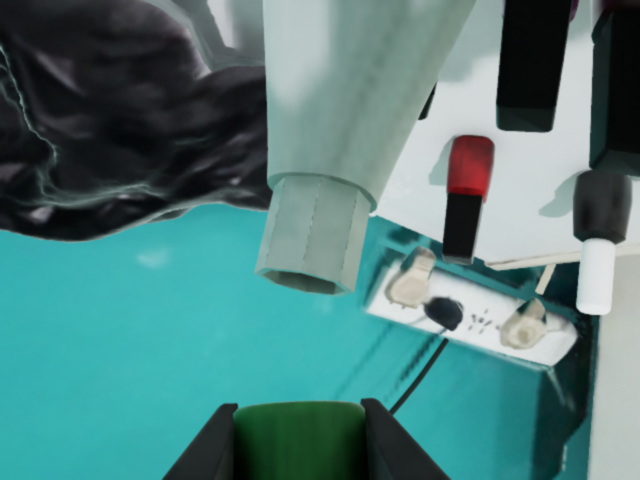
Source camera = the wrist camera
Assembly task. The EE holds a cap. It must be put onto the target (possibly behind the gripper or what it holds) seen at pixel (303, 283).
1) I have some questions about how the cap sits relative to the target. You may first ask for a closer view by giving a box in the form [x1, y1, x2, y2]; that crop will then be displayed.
[120, 110, 490, 480]
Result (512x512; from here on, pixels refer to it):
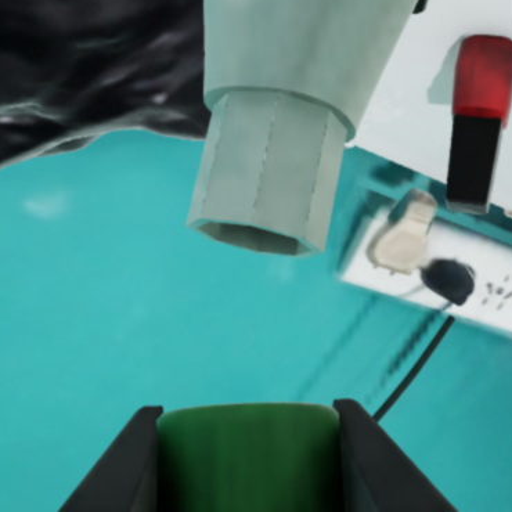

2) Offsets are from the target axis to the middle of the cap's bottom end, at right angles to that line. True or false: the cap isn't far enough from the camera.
False

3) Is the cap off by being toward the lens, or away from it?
Away from the lens, 3 mm.

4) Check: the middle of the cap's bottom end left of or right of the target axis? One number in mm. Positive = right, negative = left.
4

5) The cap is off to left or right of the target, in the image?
Right

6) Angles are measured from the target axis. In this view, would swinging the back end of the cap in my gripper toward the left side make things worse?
No

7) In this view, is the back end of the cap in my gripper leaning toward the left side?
No

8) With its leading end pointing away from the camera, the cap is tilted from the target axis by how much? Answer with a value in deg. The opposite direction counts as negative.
5

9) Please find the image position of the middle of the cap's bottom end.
(247, 410)

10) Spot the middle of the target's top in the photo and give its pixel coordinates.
(254, 239)

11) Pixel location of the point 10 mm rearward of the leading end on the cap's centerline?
(249, 495)

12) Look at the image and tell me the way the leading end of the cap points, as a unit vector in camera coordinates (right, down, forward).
[-0.04, -0.94, 0.34]

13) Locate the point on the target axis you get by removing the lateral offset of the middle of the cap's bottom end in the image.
(218, 403)

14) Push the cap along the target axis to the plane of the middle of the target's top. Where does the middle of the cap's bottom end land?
(280, 249)

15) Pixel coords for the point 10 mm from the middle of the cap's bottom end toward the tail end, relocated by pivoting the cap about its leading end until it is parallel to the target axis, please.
(230, 493)

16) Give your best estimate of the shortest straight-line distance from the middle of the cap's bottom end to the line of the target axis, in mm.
5
